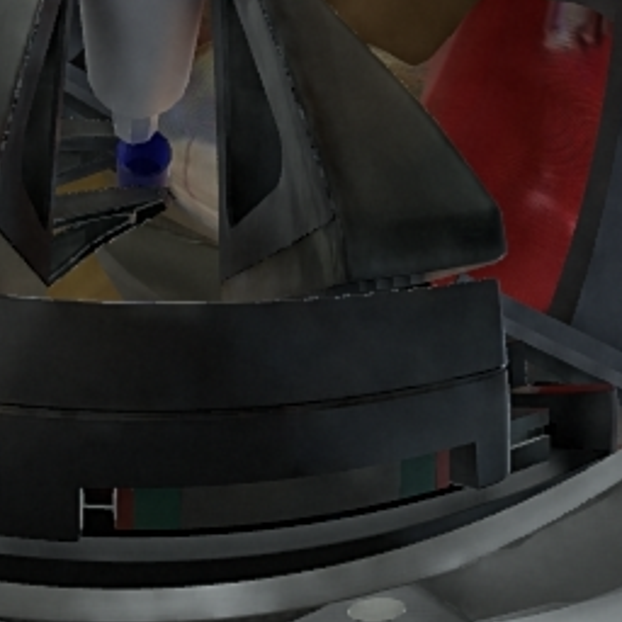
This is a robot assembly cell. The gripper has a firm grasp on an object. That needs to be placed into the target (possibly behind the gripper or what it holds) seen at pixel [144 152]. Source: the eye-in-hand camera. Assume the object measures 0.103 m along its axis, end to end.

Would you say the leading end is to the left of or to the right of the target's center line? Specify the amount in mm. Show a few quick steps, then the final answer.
Leading end at (134, 123), target at (144, 152)
Gap along the axis ≈ 11.2 mm
Pushed straight in, it lands at (134, 140)
Its miss has a component of 10.8 px to the left
Scale that way ≈ 3.12 px/mm
Offset = 10.8 / 3.12 = 3.5 mm
=> left, 3.5 mm

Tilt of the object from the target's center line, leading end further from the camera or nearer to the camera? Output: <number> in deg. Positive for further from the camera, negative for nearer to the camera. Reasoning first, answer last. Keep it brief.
If it were straight, the object would be seen about 29° from end-on
It's seen about 24° from end-on
Its rear end leans 29 - 24 = 5° nearer to the camera, so its leading end points further from the camera
=> 5

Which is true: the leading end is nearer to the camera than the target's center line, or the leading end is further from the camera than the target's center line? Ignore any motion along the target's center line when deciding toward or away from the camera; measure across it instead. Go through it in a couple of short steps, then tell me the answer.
Leading end at (134, 123), target at (144, 152)
Gap along the axis ≈ 11.2 mm
Pushed straight in, it lands at (134, 140)
Its miss has a component of 11.5 px further from the camera
Scale that way ≈ 2.78 px/mm
Offset = 11.5 / 2.78 = 4.1 mm
=> further

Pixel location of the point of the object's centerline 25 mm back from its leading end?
(136, 85)

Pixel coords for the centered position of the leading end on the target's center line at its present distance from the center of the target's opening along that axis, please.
(145, 136)
